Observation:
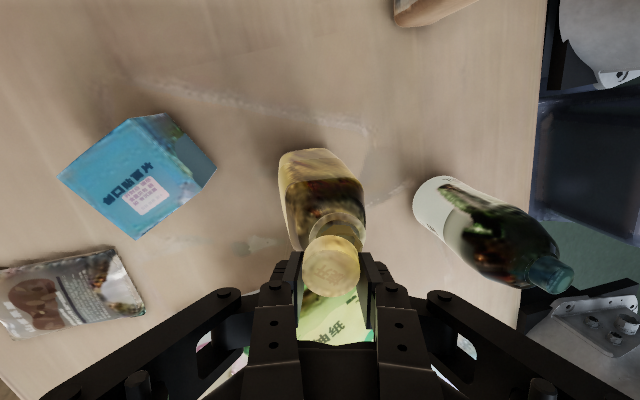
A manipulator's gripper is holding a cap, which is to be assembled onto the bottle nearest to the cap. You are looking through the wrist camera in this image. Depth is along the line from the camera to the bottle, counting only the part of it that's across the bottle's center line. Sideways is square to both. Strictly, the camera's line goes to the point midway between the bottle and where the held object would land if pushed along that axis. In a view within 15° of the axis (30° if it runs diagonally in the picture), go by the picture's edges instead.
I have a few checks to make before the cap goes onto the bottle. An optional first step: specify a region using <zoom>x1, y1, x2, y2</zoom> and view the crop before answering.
<zoom>260, 180, 380, 300</zoom>
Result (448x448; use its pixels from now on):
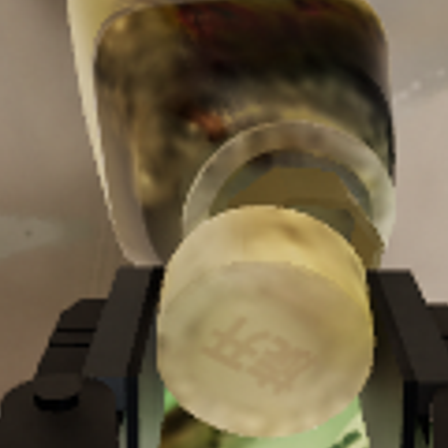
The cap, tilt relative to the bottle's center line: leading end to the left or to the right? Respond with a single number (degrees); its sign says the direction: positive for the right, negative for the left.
+8.5
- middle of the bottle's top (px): [307, 266]
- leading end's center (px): [264, 292]
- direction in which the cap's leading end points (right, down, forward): [-0.01, -0.36, 0.93]
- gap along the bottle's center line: 5.7 mm
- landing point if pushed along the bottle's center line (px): [256, 272]
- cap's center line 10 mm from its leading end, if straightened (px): [278, 331]
